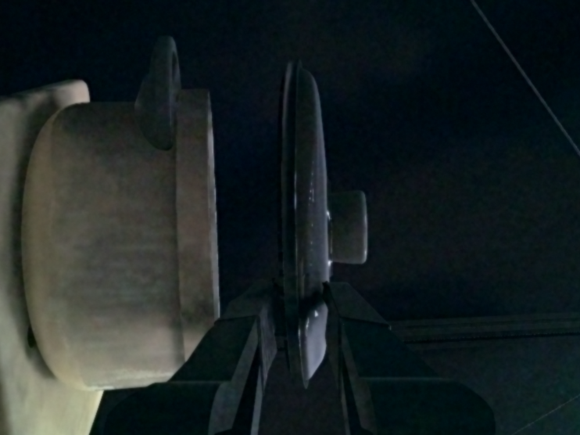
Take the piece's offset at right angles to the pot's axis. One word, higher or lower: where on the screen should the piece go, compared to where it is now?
lower
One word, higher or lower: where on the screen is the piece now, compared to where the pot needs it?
higher
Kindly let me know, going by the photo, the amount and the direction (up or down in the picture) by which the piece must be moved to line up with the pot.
Down, 5.2 mm
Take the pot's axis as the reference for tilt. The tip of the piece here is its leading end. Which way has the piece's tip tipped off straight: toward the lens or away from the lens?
Away from the lens, by 9.6°.
